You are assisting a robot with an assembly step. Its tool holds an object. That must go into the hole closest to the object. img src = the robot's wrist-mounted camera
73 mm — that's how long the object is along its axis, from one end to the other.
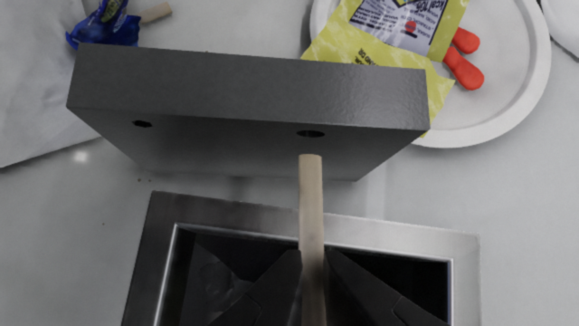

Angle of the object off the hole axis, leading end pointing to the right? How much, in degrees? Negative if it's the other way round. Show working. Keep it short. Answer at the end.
Leading end at (309, 156)
50 mm back along its center line: (312, 310)
If it were straight, that would be at (308, 308)
The difference has a component of 3.8 px to the right
At about 3.26 px/mm, that's 3.8 / 3.26 = 1.2 mm
Its tail end leans asin(1.2 / 50) = 1° that way, so its leading end points to the left
Answer: -1
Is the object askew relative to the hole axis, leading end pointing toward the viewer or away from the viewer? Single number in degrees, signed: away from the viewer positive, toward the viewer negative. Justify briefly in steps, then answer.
If it were straight, the object would be seen about 74° from end-on
It's seen about 67° from end-on
Its tail end leans 74 - 67 = 7° toward the viewer, so its leading end points away from the viewer
Answer: 7
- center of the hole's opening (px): (310, 133)
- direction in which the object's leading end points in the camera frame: [0.01, -0.93, 0.38]
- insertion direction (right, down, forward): [0.03, -0.97, 0.26]
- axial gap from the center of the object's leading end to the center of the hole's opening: 9.0 mm
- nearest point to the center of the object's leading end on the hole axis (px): (310, 157)
